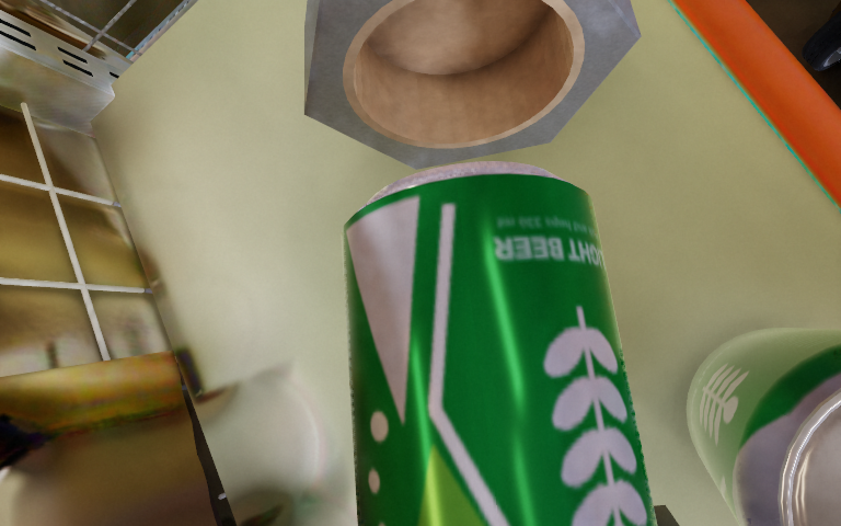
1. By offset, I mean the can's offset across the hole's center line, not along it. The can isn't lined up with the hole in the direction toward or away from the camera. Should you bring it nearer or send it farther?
Farther

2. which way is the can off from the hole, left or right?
left

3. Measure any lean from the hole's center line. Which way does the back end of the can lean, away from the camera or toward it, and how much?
Away from the camera, 6 degrees.

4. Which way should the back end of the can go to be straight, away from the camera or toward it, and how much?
Toward the camera, 6 degrees.
